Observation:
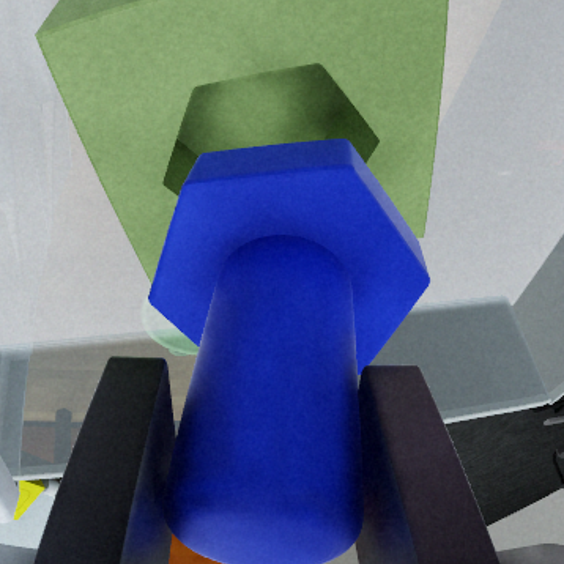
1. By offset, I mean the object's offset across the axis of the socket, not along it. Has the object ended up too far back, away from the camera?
No
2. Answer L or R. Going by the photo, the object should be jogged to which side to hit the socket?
R
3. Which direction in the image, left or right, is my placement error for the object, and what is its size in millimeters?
Left, 1 mm
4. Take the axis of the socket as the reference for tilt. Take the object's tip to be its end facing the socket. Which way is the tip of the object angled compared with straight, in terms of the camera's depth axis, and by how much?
Away from the camera, 16°
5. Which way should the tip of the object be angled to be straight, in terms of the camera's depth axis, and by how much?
Toward the camera, 16°
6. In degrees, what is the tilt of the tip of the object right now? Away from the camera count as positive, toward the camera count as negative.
+16°
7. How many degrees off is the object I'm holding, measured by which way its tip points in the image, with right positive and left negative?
10°
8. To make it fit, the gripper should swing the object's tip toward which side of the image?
Left
